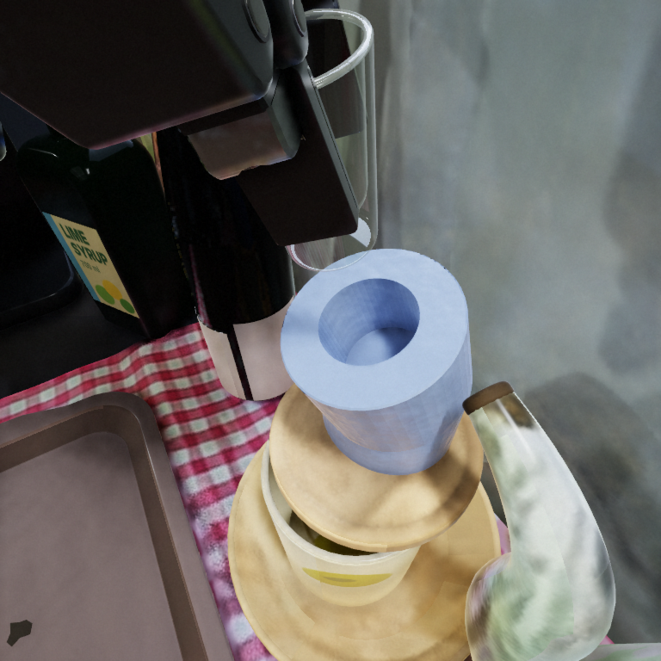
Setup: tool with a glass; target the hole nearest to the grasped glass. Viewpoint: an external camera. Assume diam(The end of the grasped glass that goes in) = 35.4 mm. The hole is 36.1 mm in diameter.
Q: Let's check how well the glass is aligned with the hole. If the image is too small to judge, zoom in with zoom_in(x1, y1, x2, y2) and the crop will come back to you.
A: zoom_in(260, 170, 490, 400)
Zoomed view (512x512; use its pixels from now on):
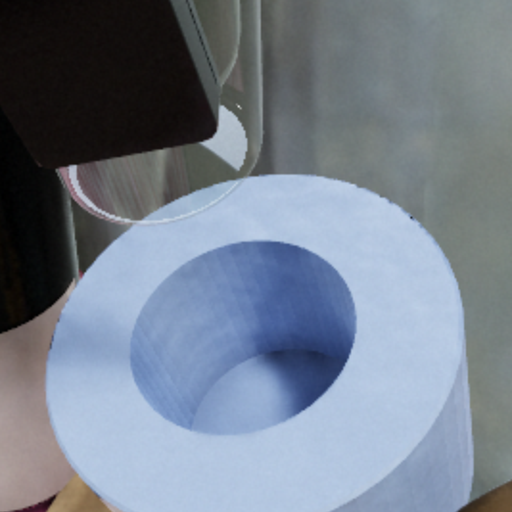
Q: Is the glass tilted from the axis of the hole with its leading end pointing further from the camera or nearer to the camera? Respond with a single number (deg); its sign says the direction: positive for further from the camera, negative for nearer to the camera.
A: +2.2
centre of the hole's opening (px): x=238, y=331
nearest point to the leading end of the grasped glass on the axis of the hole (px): x=197, y=239
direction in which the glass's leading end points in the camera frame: [0.20, 0.54, 0.82]
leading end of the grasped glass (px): x=161, y=154
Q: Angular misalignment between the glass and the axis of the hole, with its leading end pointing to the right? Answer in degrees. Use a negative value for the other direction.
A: -6.6
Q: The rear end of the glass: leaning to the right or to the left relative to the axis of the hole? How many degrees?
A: right, 6.6 degrees
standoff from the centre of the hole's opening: 23 mm
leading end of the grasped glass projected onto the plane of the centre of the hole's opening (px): x=204, y=250
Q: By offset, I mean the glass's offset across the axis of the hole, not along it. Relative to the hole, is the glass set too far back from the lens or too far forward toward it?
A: Too far back from the lens, 19 mm.
